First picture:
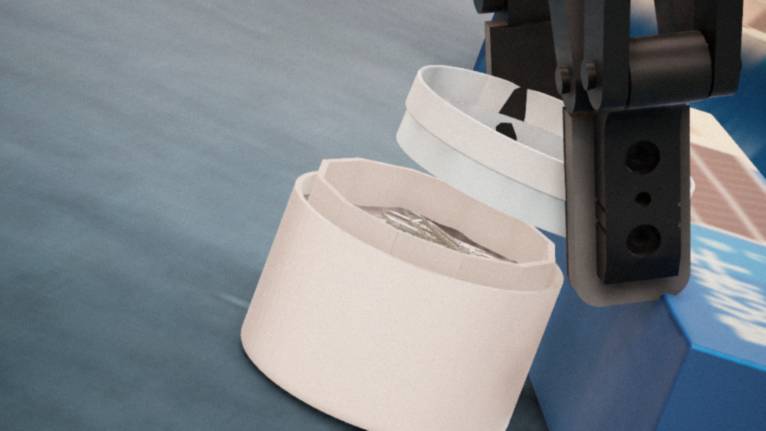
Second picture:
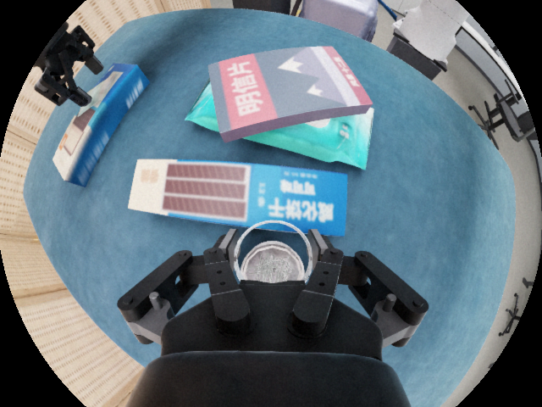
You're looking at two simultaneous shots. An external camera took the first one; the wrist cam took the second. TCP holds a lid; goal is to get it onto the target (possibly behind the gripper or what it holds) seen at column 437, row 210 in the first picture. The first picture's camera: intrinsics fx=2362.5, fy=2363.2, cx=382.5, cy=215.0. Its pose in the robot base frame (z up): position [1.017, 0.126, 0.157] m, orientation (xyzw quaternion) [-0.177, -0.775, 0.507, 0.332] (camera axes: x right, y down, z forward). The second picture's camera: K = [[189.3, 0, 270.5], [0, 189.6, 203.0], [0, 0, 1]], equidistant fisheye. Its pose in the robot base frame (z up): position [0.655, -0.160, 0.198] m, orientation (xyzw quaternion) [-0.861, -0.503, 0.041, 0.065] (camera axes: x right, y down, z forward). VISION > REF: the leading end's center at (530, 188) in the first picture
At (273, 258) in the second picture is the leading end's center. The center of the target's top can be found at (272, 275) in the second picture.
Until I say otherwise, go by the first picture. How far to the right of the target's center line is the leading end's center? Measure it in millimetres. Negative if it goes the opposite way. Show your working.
Leading end at (530, 188), target at (437, 210)
Gap along the axis ≈ 9.6 mm
Pushed straight on, it lands at (513, 232)
Its miss has a component of 78.7 px to the right
Scale that way ≈ 5.08 px/mm
Offset = 78.7 / 5.08 = 15.5 mm
Answer: +15.5

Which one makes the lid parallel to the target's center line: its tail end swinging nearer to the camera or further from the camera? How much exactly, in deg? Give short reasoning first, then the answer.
Leading end at (530, 188)
10 mm back along its center line: (550, 142)
If it were straight, that would be at (548, 142)
The difference has a component of 0.2 px further from the camera
At about 1.09 px/mm, that's 0.2 / 1.09 = 0.2 mm
Its tail end leans asin(0.2 / 10) = 1° that way, so its leading end points nearer to the camera
Answer: Nearer, 1°

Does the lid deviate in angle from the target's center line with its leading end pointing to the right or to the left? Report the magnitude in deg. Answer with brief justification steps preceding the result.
Leading end at (530, 188)
10 mm back along its center line: (550, 142)
If it were straight, that would be at (548, 142)
The difference has a component of 1.7 px to the right
At about 5.11 px/mm, that's 1.7 / 5.11 = 0.3 mm
Its tail end leans asin(0.3 / 10) = 2° that way, so its leading end points to the left
Answer: Left, 2°

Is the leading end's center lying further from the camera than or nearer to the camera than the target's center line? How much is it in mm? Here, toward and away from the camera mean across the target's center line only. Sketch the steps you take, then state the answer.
The first picture: leading end at (530, 188), target at (437, 210)
The second picture: leading end at (273, 258), target at (272, 275)
Let g be the gap along the axis, d the offset away from the first picture's camera, and s the offset to the right in the first picture
s ≈ 15.5 mm
In the first picture it looks 10.4 mm out along the axis: 0.97 g + 0.25 d = 10.4
In the second picture it looks 0.8 mm across the axis (right is positive): -0.94 d + 0.34 s = 0.8
Solving: g = 9.5 mm, d = 4.8 mm
Answer: Further, 4.8 mm
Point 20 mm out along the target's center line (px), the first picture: (473, 116)
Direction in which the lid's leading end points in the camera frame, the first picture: [-0.37, 0.89, 0.25]
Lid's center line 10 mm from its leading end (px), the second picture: (273, 259)
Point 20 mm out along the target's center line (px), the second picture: (272, 281)
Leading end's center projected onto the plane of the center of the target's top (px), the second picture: (273, 256)

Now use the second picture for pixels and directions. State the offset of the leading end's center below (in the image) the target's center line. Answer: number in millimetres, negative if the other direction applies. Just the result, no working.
-16.2

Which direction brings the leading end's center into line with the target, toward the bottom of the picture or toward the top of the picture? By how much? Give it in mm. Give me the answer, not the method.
Down, 16.2 mm

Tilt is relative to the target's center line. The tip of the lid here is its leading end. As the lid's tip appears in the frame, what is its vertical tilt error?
Tip tilted down

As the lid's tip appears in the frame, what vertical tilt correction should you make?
Tip tilted up
